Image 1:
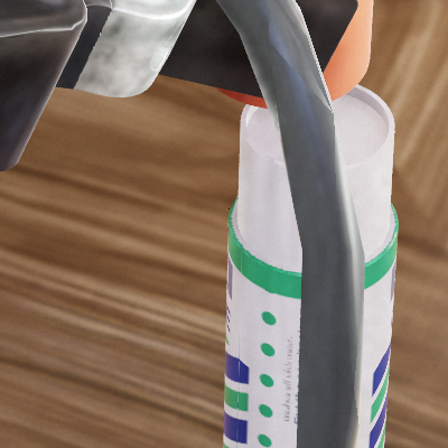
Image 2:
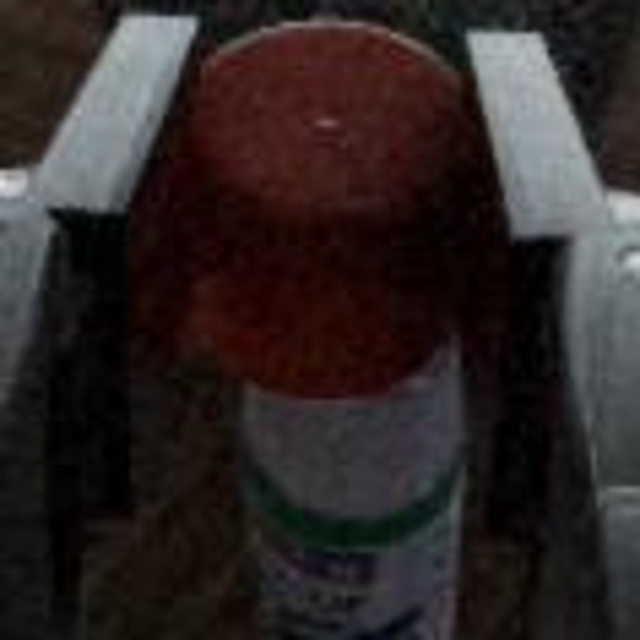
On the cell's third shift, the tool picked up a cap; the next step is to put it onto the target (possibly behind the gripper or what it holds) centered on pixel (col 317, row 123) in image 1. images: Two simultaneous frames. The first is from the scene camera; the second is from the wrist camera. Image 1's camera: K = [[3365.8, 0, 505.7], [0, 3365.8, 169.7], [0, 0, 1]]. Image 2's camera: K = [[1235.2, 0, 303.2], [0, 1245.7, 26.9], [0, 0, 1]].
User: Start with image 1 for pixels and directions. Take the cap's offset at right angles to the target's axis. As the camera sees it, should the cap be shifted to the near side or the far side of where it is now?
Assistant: the near side
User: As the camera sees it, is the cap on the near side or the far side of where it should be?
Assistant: the far side
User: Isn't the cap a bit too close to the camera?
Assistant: No
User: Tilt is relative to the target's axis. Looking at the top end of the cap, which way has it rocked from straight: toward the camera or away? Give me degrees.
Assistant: Toward the camera, 3°
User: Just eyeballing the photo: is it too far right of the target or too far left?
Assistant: It's too far left.
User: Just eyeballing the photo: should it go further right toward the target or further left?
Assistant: It should go further right.
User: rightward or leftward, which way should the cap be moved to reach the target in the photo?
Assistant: rightward
